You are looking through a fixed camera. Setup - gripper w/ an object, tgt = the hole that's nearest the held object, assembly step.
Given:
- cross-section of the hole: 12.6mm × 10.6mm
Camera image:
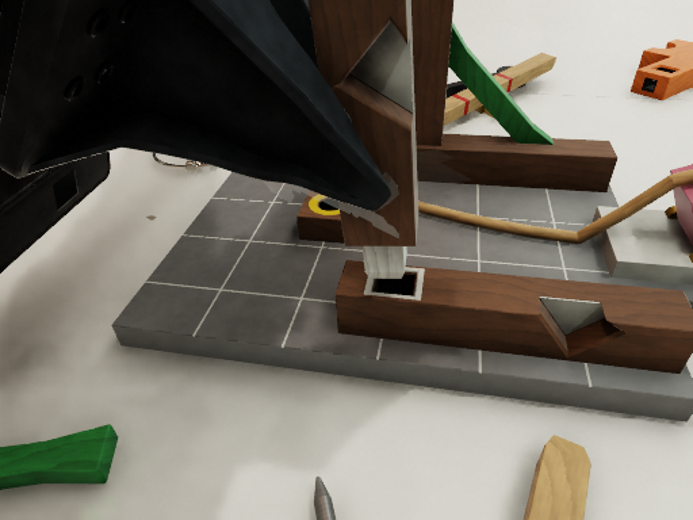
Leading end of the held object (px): (387,270)
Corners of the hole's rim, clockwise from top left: (377,268), (417,272), (413,295), (371,290)
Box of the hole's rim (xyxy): [371, 268, 417, 295]
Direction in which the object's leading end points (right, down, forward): [0.12, 0.79, 0.61]
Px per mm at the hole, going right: 3.1
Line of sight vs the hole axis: 49°
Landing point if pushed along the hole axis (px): (386,287)
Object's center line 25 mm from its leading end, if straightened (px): (387,202)
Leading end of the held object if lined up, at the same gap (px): (395,264)
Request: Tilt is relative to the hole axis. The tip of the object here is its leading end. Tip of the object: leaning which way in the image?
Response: Right
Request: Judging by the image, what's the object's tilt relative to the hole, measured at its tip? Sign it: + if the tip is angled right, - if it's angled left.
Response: 4°
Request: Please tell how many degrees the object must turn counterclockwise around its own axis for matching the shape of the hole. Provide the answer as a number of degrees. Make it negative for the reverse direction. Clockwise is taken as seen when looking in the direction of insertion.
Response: -2
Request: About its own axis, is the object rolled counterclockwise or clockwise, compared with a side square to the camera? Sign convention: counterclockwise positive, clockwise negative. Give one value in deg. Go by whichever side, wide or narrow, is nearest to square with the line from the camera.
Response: -9
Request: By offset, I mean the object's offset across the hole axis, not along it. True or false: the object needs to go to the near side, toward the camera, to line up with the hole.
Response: False
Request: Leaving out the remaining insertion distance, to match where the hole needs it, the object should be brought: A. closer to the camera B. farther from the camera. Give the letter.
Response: B
